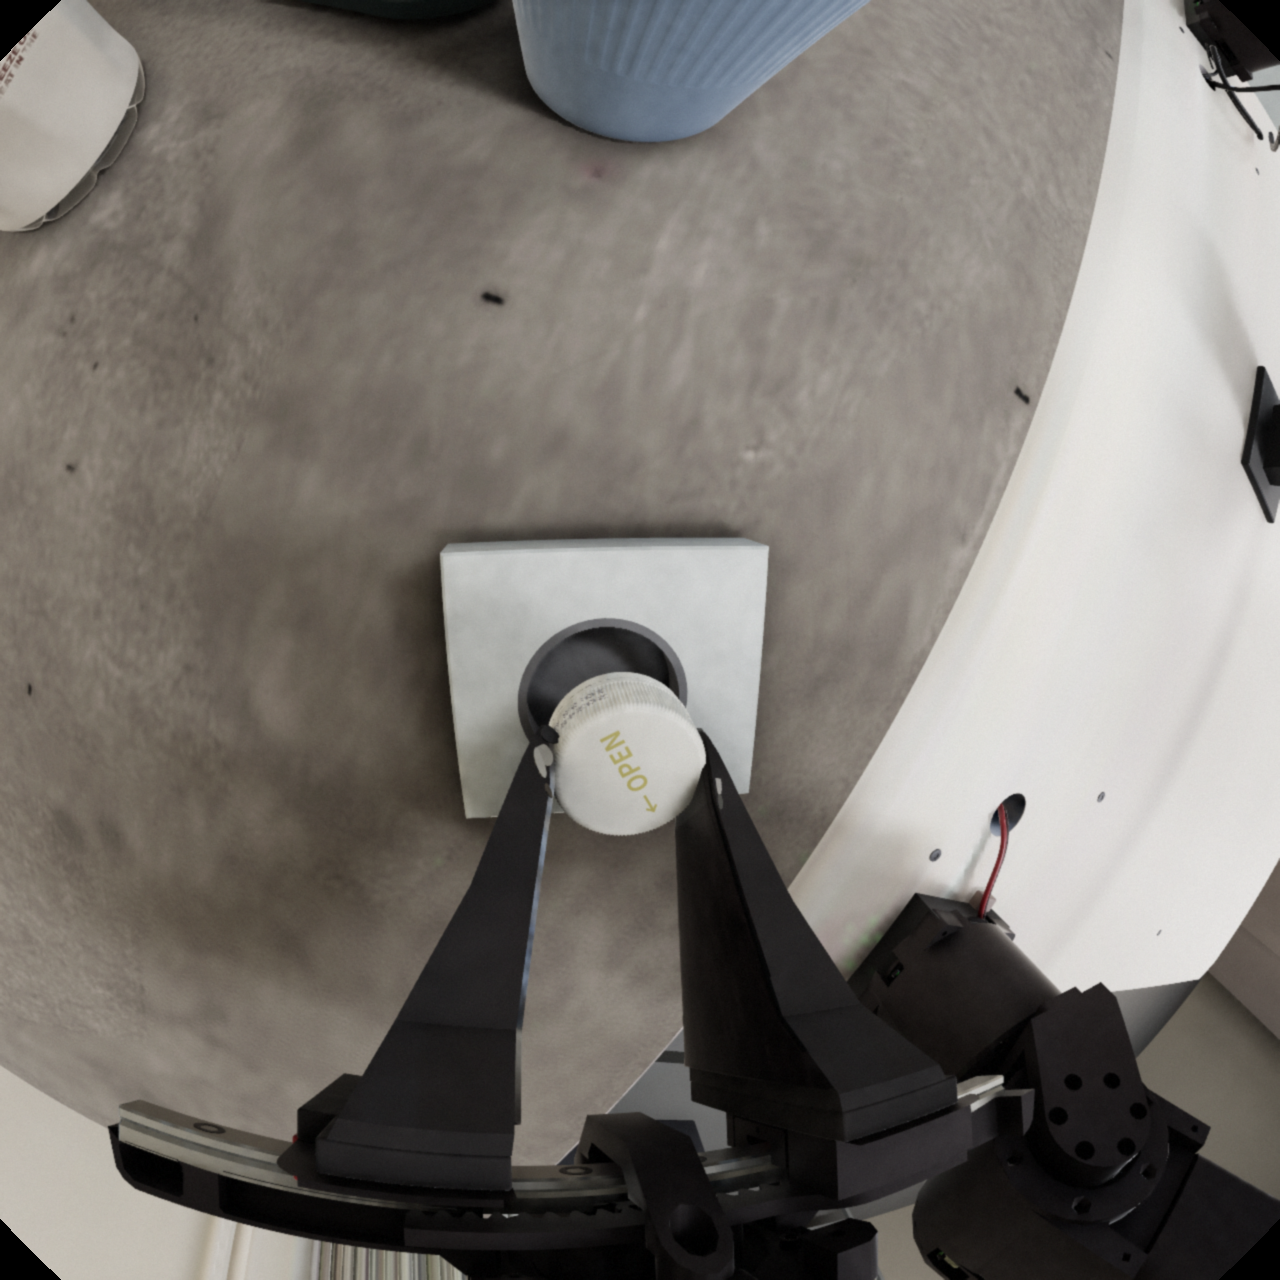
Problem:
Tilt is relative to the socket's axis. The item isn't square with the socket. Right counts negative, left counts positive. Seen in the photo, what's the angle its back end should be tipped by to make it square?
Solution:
-2°
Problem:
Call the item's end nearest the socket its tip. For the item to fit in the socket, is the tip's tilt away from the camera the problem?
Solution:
No
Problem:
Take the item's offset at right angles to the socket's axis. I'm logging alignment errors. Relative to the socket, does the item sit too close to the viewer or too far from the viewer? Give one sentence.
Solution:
It sits too far from the viewer.
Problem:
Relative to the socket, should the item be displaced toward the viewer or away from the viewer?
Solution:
Toward the viewer
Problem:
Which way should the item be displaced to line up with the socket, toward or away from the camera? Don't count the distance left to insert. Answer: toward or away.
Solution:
toward
